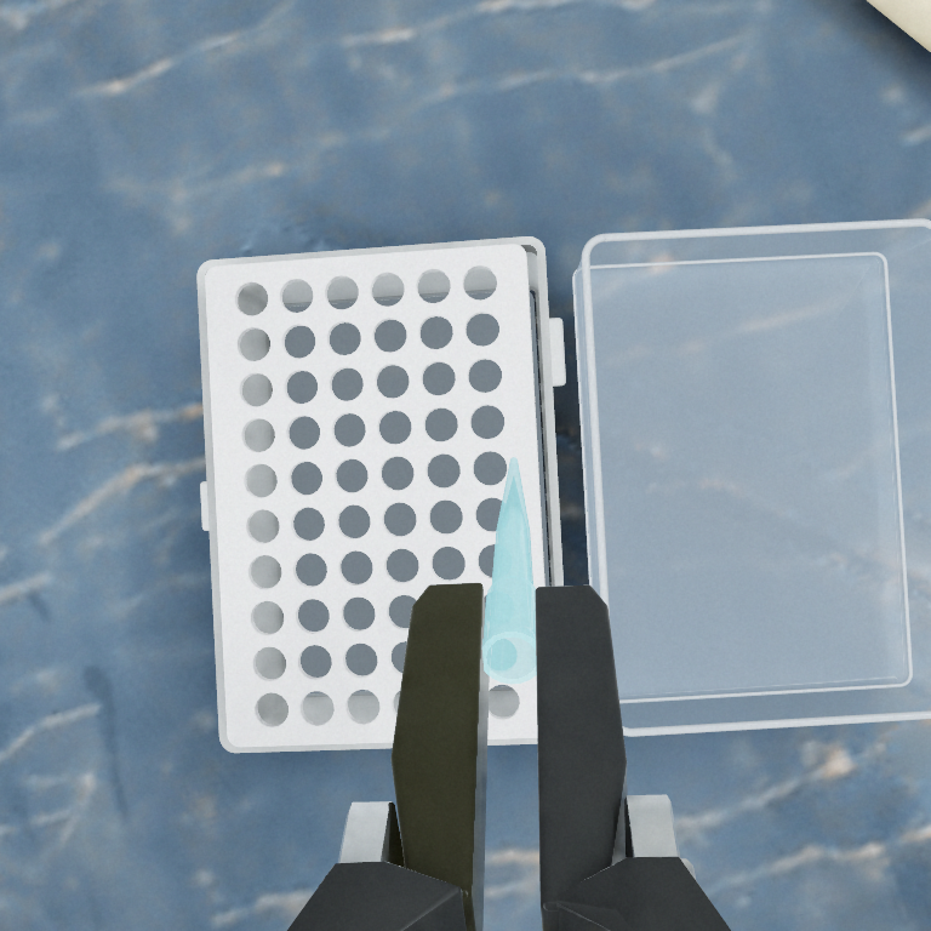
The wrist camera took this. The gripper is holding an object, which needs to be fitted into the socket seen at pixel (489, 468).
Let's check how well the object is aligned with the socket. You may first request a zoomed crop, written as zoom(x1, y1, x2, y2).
zoom(420, 370, 610, 560)
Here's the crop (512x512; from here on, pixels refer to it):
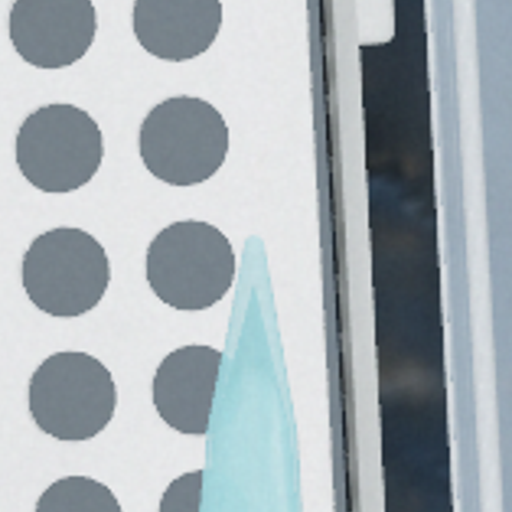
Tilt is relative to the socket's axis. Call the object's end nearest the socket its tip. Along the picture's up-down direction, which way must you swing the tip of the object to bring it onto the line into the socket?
Downward
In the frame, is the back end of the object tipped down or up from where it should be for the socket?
down
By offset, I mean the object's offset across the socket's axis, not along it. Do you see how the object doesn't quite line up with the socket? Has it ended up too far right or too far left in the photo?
It's ended up too far right.
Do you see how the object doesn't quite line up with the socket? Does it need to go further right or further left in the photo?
It needs to go further left.
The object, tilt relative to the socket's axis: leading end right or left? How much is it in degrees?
1 deg left
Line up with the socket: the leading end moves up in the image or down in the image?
down
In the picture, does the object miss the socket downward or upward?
It misses upward in the picture.
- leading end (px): [254, 244]
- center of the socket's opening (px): [189, 265]
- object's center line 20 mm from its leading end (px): [252, 360]
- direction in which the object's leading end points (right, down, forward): [0.05, -0.42, 0.91]
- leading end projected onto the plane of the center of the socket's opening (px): [259, 247]
